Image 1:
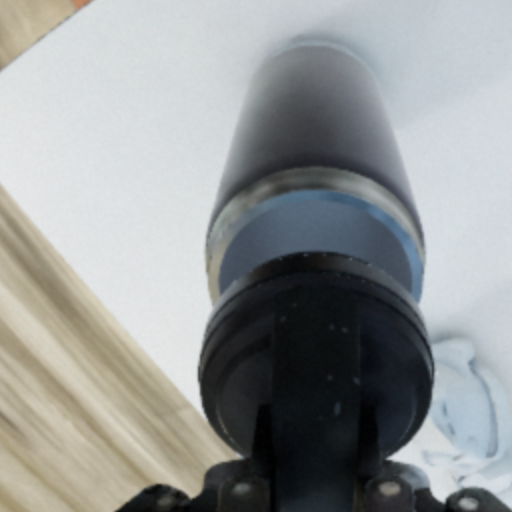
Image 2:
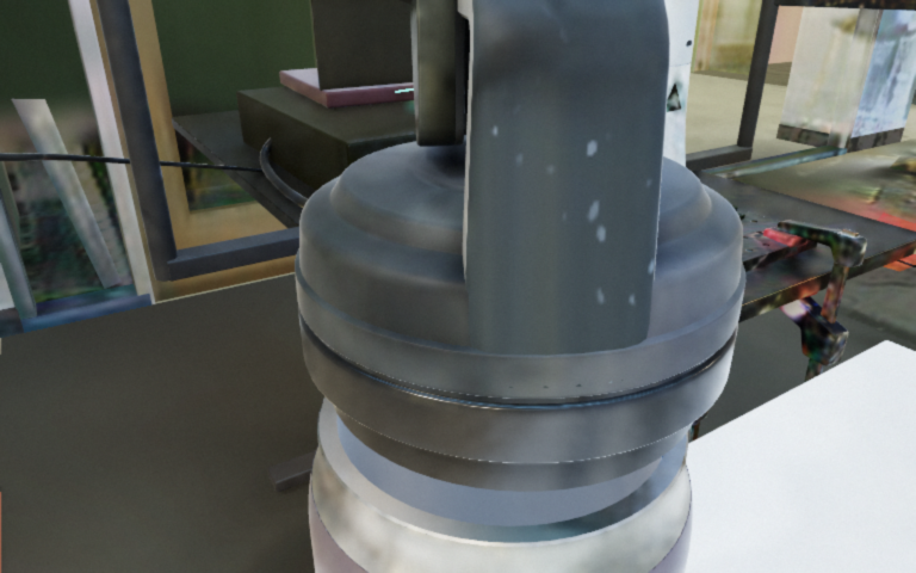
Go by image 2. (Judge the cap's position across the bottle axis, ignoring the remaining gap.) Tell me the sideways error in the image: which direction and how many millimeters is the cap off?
Right, 2 mm
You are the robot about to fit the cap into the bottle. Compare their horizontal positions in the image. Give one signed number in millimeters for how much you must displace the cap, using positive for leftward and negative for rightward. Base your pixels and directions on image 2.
+2 mm
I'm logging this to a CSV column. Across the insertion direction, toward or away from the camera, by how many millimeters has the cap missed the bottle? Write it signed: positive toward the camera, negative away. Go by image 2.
10
